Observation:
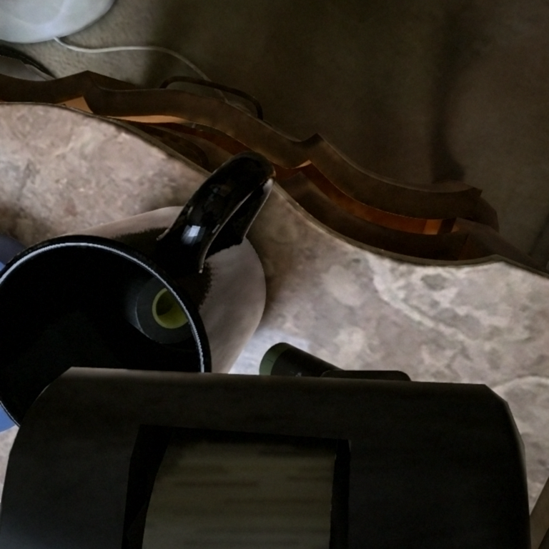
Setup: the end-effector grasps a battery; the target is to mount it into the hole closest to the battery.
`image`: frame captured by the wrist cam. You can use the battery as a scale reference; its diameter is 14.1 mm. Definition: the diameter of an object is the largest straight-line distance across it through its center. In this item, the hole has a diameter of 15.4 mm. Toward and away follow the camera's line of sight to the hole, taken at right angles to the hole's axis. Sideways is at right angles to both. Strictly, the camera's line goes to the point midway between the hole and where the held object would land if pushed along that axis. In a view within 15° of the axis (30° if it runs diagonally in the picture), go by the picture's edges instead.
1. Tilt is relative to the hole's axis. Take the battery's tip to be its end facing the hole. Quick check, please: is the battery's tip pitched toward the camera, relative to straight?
Yes

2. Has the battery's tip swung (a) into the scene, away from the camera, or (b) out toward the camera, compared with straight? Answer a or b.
b

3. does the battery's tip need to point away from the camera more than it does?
yes

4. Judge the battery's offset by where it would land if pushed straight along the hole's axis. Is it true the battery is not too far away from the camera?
No

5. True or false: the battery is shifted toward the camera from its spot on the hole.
False

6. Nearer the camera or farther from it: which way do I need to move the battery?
Nearer the camera.
